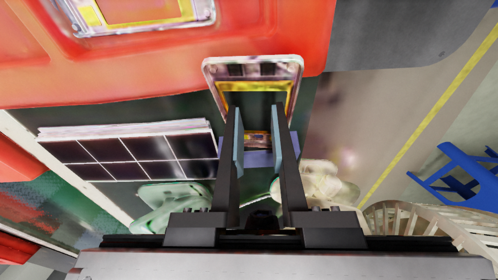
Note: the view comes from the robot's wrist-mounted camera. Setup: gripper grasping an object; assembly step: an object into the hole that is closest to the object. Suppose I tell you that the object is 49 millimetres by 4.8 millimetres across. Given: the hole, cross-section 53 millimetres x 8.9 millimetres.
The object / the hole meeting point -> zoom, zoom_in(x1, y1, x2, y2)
zoom_in(170, 50, 320, 200)
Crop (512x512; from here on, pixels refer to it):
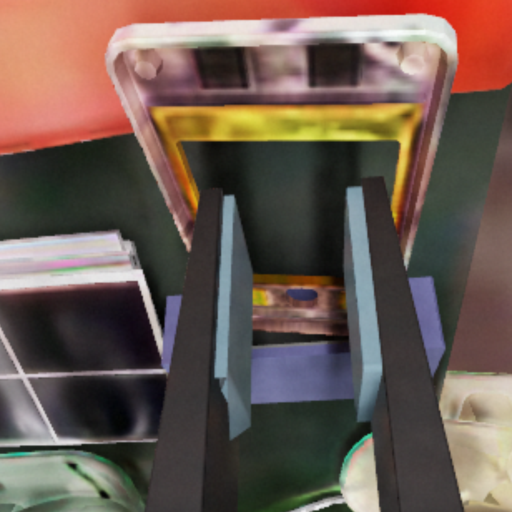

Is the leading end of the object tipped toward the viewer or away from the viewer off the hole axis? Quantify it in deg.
away, 1°

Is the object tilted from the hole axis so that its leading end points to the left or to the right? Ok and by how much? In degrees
left, 1°

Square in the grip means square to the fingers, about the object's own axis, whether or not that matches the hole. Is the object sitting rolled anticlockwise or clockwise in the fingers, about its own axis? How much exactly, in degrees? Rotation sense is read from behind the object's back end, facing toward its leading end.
clockwise, 6°

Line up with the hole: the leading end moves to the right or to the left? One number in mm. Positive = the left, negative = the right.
2.1

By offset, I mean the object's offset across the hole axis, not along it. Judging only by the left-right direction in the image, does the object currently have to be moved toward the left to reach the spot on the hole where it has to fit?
Yes

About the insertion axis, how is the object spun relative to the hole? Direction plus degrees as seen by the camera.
CW 7°

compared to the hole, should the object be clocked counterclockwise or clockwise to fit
counterclockwise

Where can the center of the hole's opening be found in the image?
(298, 329)

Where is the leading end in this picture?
(305, 326)

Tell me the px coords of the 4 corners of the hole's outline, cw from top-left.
(211, 321), (387, 309), (390, 337), (210, 348)

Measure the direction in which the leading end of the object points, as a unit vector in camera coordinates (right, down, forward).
[0.11, 0.45, 0.89]

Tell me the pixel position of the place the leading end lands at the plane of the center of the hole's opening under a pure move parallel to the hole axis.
(305, 328)

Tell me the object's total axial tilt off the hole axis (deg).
1°
